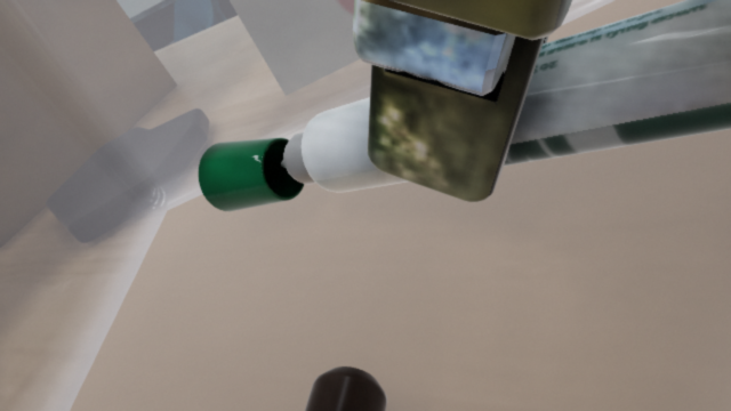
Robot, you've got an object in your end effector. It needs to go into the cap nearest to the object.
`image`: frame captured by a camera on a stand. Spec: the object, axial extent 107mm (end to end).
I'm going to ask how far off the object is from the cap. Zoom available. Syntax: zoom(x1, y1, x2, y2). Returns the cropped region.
zoom(210, 80, 370, 240)
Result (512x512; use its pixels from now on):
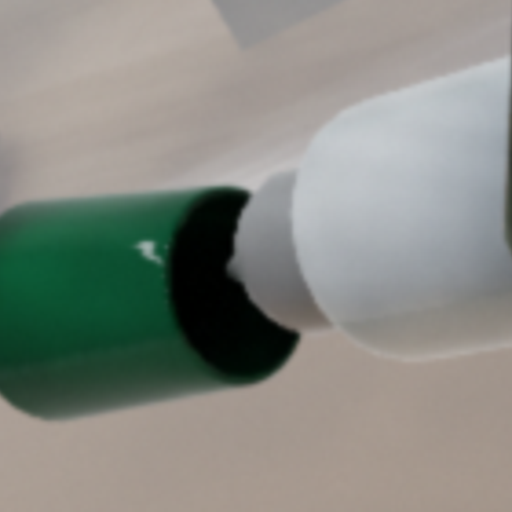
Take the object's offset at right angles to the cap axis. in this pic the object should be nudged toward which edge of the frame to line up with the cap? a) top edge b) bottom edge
b
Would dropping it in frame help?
Yes
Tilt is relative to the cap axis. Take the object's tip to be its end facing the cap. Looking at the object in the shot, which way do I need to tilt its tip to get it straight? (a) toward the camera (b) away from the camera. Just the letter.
a
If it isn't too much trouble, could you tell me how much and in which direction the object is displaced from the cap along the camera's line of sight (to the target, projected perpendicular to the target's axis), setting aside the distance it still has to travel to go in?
2 mm toward the camera
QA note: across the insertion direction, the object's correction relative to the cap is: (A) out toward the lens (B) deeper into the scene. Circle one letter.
B
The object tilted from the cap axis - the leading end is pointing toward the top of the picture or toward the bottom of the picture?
down
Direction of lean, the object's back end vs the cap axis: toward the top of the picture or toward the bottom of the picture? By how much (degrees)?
3° up
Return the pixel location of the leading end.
[231, 269]
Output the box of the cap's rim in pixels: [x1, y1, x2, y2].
[170, 194, 303, 377]
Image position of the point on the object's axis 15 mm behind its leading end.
[376, 236]
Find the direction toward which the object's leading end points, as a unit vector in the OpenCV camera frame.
[-0.75, 0.10, 0.65]
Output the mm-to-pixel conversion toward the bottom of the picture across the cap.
13.5
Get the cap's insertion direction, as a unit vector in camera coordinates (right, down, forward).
[-0.79, 0.05, 0.61]
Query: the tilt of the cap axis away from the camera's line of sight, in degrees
45
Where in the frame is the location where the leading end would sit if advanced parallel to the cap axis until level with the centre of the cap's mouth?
[218, 271]
